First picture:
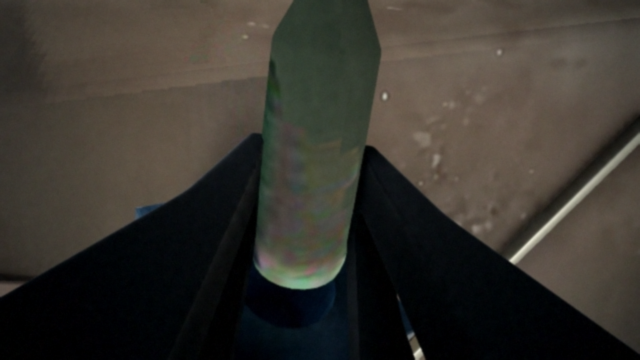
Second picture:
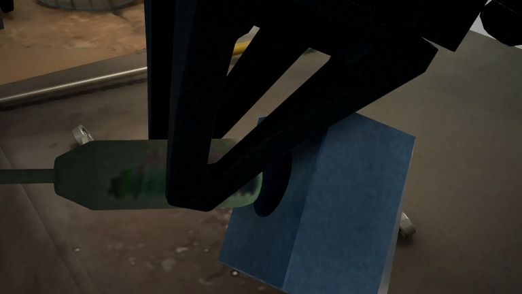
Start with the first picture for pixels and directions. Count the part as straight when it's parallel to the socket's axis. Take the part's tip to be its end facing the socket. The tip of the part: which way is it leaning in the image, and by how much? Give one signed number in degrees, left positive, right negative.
-14°
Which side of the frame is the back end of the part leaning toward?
Left
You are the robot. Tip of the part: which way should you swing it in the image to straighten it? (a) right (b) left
b
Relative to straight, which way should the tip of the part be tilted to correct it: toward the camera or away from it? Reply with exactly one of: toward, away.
away
